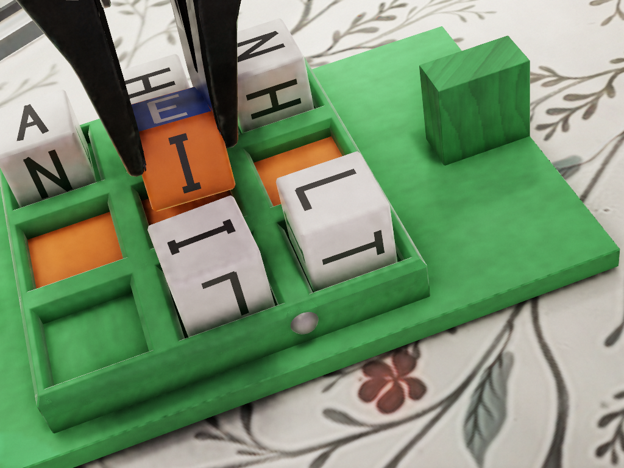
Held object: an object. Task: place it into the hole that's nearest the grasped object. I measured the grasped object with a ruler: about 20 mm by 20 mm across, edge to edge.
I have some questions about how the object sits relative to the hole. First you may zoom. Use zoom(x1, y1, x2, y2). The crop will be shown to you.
zoom(100, 100, 300, 300)
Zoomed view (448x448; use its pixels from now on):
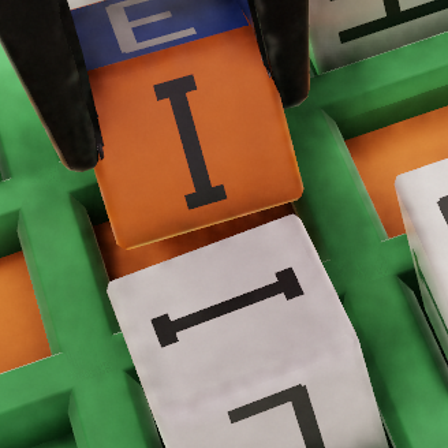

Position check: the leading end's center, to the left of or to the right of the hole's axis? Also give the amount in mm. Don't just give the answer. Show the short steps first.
Leading end at (199, 189), hole at (195, 224)
Gap along the axis ≈ 4.3 mm
Pushed straight in, it lands at (208, 218)
Its miss has a component of 14.3 px to the right
Scale that way ≈ 9.32 px/mm
Offset = 14.3 / 9.32 = 1.5 mm
=> Right, 1.5 mm

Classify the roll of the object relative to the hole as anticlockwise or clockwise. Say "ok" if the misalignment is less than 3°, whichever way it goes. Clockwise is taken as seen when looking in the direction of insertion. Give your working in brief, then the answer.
Across its leading end, its midline runs from (108, 216) to (289, 163)
Matched to the hole, that would run from (108, 216) to (289, 163)
So it's rolled about 0°
=> ok

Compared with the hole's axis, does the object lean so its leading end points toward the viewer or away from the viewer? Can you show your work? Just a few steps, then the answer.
If it were straight, the object would be seen about 49° from end-on
It's seen about 65° from end-on
Its upper end leans 65 - 49 = 16° away from the viewer, so its leading end points toward the viewer
=> Toward
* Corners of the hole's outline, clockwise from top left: (70, 192), (271, 124), (327, 257), (114, 331)
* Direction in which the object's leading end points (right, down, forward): [0.19, 0.85, 0.50]
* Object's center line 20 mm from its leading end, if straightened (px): (151, 46)
